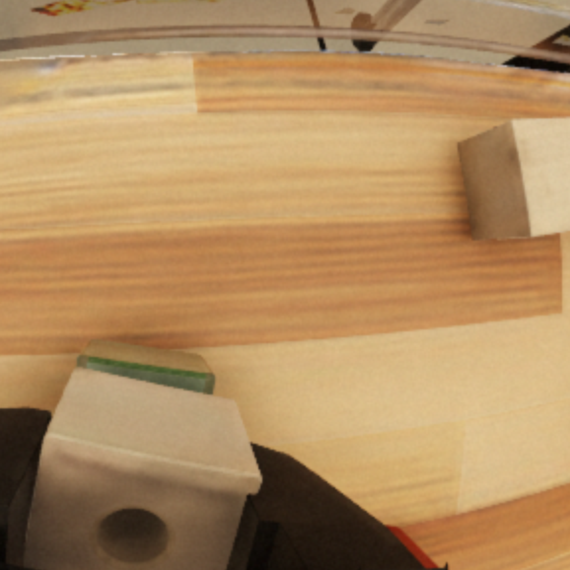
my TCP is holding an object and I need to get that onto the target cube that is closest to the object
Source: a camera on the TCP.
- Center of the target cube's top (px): [136, 432]
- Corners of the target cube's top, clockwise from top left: [77, 354], [217, 374], [192, 504], [59, 485]
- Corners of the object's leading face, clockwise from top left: [74, 363], [237, 398], [195, 525], [48, 495]
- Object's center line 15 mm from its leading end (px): [135, 493]
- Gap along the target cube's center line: 11.5 mm
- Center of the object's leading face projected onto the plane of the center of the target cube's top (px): [139, 433]
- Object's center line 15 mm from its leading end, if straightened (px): [138, 480]
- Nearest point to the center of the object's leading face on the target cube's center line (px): [136, 450]
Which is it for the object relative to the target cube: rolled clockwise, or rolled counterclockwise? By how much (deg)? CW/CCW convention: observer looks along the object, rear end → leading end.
4° clockwise
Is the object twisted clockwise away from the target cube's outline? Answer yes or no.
Yes
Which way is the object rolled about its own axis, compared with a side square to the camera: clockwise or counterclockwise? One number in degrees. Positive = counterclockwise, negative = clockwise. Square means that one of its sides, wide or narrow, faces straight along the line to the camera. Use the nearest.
-9
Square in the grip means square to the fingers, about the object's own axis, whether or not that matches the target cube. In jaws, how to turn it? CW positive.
-5°
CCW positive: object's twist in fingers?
-5°
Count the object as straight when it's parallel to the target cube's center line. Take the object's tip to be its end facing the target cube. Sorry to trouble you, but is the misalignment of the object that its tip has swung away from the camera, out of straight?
No
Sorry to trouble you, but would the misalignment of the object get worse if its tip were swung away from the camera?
No
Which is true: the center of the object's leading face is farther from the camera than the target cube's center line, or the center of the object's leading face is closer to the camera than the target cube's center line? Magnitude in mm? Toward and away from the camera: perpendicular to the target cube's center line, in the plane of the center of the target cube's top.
0.1 mm farther
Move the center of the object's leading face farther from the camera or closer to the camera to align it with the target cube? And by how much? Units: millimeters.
0.1 mm closer
